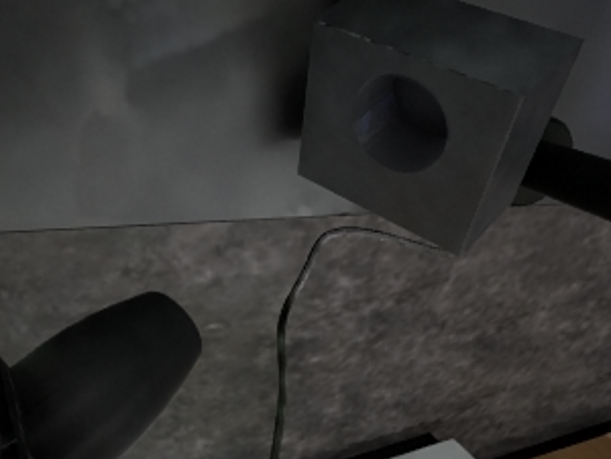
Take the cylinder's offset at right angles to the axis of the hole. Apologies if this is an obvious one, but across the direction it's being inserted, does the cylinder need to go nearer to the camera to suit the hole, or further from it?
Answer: further
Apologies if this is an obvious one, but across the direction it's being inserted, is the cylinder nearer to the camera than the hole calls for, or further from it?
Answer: nearer
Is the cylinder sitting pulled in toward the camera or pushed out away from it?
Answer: Pulled in toward the camera, 11.0 mm.
